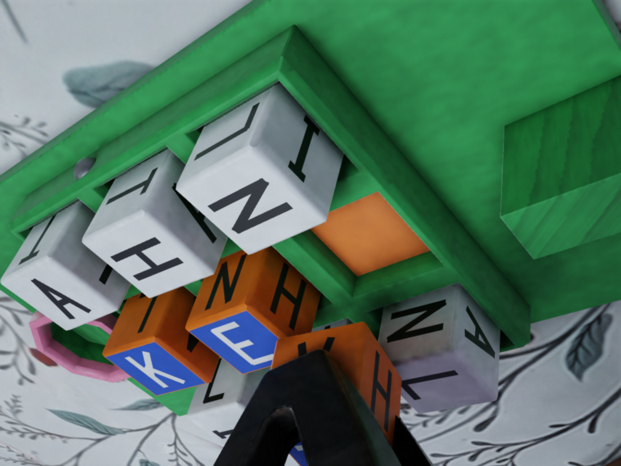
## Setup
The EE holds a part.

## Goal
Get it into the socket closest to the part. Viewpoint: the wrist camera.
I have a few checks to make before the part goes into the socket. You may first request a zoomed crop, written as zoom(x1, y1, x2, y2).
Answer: zoom(180, 90, 530, 440)
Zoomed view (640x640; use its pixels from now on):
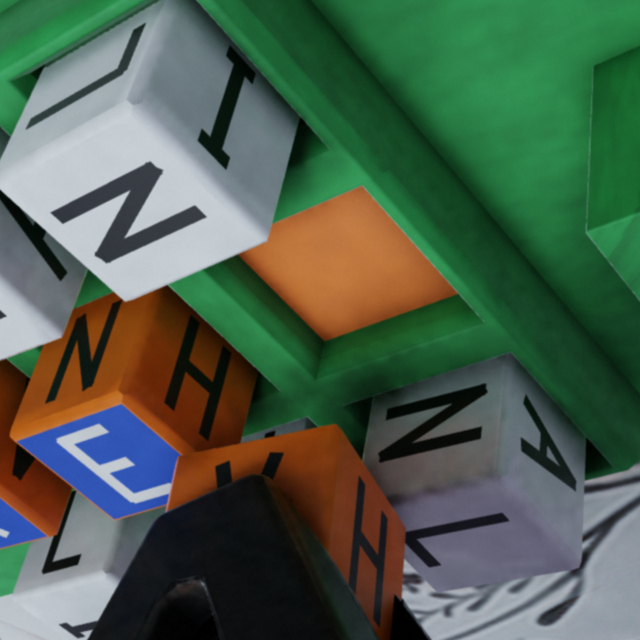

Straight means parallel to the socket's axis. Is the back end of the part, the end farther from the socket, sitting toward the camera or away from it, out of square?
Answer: Toward the camera

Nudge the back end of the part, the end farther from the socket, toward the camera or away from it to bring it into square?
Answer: Away from it

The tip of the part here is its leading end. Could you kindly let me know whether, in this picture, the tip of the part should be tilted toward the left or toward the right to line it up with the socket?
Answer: The tip should be tilted toward the right.

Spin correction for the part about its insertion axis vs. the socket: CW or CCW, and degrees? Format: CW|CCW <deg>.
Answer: CCW 12

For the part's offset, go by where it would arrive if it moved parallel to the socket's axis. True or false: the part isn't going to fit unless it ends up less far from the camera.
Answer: True

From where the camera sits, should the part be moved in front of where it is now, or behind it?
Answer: in front
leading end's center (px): (292,488)
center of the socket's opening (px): (337,291)
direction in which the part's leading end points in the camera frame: [0.14, -0.69, 0.71]
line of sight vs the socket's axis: 49°
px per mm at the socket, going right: 8.9
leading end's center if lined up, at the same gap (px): (311,416)
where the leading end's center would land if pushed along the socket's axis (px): (318,366)
